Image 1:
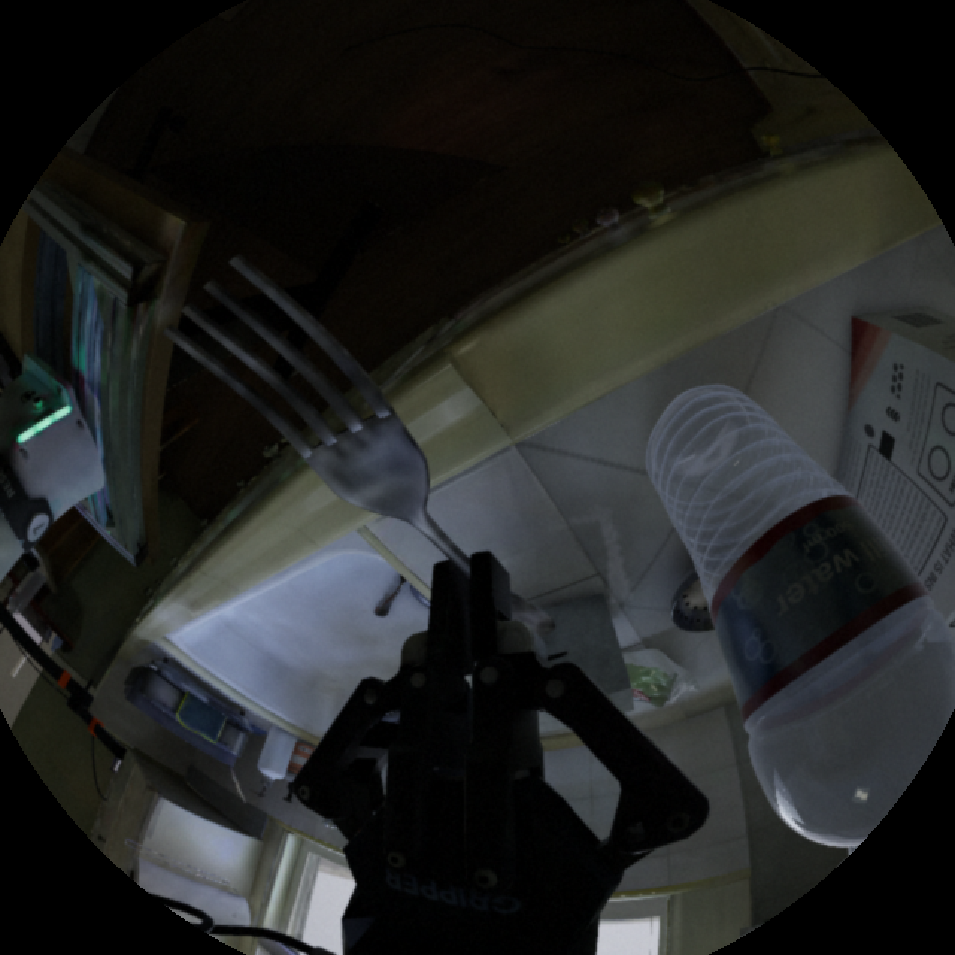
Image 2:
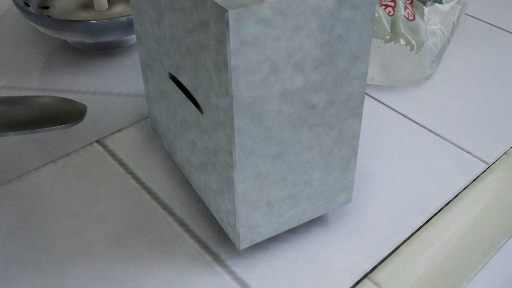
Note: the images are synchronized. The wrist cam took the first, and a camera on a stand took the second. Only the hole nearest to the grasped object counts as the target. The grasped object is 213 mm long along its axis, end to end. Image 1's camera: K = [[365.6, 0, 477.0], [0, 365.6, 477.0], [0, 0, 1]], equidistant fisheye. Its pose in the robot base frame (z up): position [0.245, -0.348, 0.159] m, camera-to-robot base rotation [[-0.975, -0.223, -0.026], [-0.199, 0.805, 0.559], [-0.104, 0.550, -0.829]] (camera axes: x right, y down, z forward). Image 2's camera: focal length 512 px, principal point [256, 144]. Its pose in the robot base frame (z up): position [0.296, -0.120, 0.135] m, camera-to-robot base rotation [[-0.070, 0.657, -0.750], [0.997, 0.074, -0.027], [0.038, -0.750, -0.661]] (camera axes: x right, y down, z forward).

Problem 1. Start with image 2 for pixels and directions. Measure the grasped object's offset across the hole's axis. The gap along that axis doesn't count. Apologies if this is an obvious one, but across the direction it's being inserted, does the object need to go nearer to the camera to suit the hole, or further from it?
nearer

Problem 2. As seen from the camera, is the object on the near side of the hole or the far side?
far

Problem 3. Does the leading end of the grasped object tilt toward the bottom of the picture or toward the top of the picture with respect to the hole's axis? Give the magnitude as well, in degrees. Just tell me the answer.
10 degrees down

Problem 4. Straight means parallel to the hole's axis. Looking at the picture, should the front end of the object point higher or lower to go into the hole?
higher

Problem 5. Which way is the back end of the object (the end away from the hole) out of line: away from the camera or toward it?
Toward it

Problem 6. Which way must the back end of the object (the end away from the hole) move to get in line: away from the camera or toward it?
Away from the camera
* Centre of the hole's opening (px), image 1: [547, 658]
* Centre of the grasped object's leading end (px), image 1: [543, 635]
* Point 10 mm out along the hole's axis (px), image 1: [543, 651]
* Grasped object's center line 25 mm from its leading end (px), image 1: [530, 623]
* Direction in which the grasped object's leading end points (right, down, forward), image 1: [0.42, 0.61, 0.67]
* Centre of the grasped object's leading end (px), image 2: [86, 107]
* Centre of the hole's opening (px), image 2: [184, 90]
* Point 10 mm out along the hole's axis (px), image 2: [153, 98]
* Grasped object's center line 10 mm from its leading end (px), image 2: [49, 110]
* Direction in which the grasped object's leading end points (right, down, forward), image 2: [0.81, -0.12, 0.58]
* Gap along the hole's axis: 28 mm
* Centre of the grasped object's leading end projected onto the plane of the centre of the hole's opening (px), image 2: [178, 82]
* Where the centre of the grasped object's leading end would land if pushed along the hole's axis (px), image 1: [554, 657]

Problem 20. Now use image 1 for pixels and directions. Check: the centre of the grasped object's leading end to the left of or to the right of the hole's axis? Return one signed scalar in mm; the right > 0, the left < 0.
+4

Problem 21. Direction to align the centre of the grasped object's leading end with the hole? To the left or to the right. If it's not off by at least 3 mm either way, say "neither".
Left

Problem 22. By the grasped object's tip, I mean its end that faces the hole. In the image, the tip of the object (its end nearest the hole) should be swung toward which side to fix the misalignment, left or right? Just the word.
left

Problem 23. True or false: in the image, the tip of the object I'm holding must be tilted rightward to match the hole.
False
